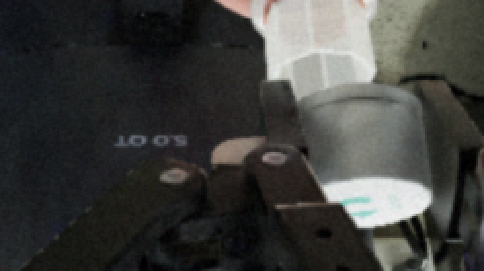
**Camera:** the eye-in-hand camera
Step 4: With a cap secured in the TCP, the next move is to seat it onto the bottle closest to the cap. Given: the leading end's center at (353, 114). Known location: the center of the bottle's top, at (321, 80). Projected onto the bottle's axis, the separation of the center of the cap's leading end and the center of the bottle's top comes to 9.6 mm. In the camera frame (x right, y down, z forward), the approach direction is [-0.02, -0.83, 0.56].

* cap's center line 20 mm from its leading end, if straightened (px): (365, 190)
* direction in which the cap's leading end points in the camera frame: [-0.01, -0.86, 0.50]
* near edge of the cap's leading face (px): (350, 80)
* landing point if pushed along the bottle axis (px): (348, 81)
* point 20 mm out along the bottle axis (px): (330, 151)

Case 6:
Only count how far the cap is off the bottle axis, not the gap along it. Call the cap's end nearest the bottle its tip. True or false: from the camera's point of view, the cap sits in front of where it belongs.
False

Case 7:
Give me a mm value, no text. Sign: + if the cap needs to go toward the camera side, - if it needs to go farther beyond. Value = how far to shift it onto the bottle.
2.2
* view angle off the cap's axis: 62°
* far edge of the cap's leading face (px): (357, 143)
